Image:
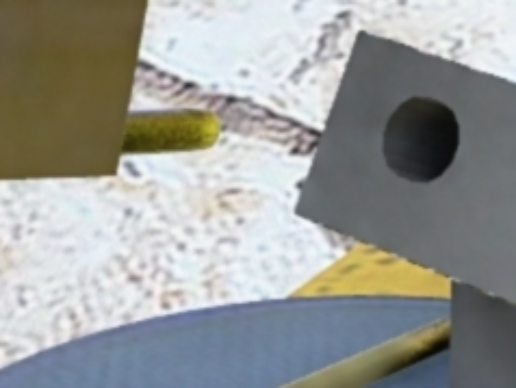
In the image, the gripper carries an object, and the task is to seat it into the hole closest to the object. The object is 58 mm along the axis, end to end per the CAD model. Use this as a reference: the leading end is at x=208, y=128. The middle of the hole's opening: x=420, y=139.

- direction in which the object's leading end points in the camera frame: [0.54, -0.02, 0.84]
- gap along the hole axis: 20.3 mm
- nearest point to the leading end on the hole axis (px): x=265, y=90
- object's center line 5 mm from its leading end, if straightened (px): x=164, y=115
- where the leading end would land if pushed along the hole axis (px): x=367, y=173

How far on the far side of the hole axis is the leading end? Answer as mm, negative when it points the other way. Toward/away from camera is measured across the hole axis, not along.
4.4

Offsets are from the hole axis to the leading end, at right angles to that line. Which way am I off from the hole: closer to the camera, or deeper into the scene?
Deeper into the scene.

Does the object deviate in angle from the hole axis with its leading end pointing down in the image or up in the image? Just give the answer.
up

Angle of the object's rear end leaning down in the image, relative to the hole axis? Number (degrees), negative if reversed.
12
